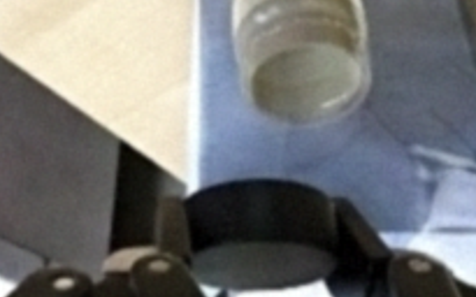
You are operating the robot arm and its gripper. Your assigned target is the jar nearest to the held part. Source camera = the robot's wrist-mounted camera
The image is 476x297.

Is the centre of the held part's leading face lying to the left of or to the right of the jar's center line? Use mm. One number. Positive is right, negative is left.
-17.0
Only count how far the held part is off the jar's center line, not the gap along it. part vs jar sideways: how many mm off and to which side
17.0 mm, left
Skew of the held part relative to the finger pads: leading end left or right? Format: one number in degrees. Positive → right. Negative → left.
2
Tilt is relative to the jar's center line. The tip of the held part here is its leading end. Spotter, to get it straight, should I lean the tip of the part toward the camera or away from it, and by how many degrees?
Away from the camera, 8°
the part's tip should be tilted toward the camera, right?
no
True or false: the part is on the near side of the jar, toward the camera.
False
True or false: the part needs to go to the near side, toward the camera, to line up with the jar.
True
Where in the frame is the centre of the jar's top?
[305, 88]
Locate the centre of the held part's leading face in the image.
[254, 212]
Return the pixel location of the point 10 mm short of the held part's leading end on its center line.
[256, 247]
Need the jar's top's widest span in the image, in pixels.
130
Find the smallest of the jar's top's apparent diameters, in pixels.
86
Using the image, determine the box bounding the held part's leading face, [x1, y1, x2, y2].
[177, 177, 333, 240]
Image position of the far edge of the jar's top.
[306, 128]
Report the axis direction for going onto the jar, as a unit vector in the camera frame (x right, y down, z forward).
[0.03, -0.79, 0.61]
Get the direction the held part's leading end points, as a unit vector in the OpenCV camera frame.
[0.01, -0.87, 0.49]
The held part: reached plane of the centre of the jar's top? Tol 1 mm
no
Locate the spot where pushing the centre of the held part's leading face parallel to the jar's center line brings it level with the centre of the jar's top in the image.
[248, 113]
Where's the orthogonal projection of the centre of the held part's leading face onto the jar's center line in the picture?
[319, 190]
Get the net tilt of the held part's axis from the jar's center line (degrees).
8
